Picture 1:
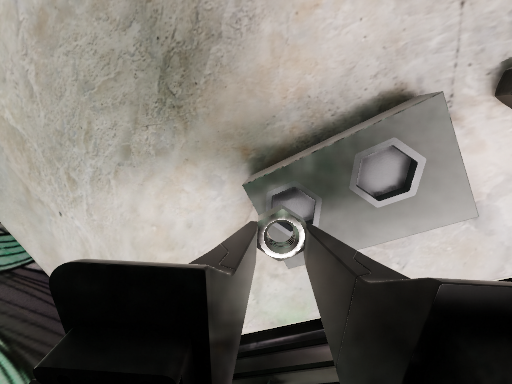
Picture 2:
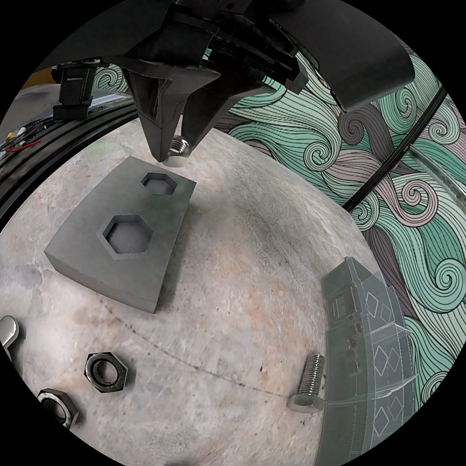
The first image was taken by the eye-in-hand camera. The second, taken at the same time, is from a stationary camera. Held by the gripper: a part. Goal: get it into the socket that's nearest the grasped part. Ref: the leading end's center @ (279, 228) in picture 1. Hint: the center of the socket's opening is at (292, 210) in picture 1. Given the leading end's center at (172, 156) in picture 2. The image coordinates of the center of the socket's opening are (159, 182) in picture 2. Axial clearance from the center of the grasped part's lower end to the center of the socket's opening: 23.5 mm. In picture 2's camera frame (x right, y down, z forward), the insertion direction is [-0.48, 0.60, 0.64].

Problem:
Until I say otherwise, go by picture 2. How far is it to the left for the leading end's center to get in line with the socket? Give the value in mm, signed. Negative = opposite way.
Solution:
+3.0
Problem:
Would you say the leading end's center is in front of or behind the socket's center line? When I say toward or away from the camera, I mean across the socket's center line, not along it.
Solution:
behind
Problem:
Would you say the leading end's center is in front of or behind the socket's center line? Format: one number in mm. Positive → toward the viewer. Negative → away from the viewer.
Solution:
-4.7
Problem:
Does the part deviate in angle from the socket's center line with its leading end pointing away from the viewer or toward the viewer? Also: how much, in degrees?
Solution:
away, 15 deg
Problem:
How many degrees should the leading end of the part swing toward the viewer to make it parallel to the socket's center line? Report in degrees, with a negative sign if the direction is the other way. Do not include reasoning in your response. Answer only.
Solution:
+15
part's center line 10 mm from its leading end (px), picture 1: (281, 234)
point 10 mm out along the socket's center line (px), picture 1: (291, 217)
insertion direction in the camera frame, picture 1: [0.22, -0.34, 0.92]
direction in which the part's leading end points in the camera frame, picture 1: [0.04, -0.16, 0.99]
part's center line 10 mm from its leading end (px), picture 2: (176, 146)
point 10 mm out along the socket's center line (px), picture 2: (162, 172)
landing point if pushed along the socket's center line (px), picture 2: (164, 180)
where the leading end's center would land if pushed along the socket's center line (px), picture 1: (283, 210)
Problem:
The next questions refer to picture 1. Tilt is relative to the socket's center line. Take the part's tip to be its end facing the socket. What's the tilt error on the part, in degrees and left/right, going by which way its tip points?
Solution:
9° left
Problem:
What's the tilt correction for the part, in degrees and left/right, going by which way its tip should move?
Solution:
9° right
